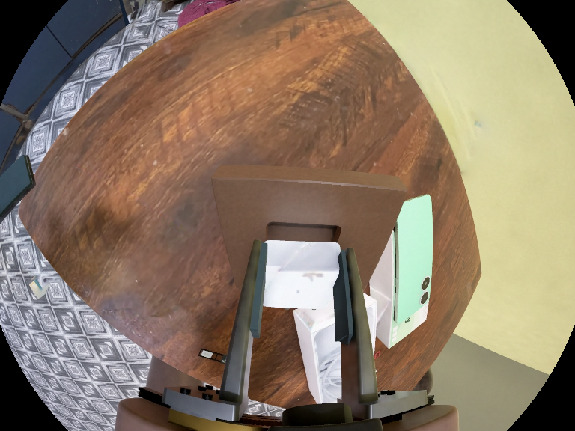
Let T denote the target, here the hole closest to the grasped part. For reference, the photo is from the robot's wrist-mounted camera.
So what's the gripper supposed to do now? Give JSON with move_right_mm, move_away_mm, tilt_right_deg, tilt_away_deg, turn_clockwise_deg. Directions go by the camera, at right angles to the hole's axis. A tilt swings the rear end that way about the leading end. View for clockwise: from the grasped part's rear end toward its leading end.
{"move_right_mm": 0.6, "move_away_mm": -0.4, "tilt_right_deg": 0, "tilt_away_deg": -1, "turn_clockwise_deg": 1}
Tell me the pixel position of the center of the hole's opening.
(299, 250)
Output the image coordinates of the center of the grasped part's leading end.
(298, 263)
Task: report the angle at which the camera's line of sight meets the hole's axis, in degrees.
46.4
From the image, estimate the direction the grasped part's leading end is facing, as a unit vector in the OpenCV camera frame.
[0.06, -0.61, 0.79]
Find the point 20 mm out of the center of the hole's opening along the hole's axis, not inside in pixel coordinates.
(298, 273)
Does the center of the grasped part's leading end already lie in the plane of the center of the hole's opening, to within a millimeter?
no
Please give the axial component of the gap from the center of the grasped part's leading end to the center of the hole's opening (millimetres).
11.3
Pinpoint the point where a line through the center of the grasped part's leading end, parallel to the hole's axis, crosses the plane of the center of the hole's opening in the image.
(298, 250)
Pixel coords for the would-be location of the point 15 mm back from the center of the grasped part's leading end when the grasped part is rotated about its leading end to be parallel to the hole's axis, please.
(297, 282)
